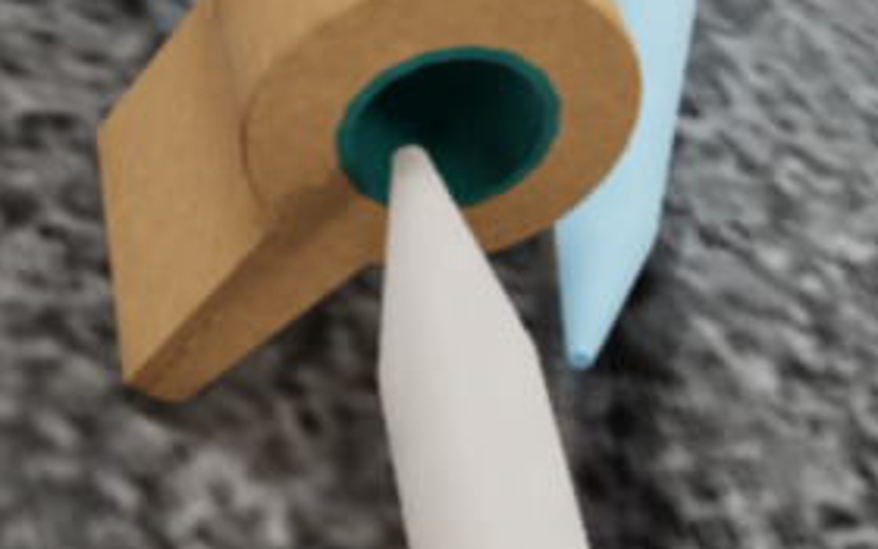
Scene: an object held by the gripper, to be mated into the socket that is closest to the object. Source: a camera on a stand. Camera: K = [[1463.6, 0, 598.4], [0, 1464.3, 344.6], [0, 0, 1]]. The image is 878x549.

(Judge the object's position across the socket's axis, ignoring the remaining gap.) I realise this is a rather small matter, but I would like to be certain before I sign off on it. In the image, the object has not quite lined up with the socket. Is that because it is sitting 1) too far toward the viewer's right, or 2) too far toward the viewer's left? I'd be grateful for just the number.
2

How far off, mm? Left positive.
4 mm

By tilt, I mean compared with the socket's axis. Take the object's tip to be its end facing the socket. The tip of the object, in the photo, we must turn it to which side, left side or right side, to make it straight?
left

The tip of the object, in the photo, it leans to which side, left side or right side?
right

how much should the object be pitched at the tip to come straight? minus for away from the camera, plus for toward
-6.1°

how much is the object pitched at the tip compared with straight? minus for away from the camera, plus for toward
+6.1°

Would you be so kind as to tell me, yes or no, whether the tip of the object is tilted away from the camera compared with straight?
No
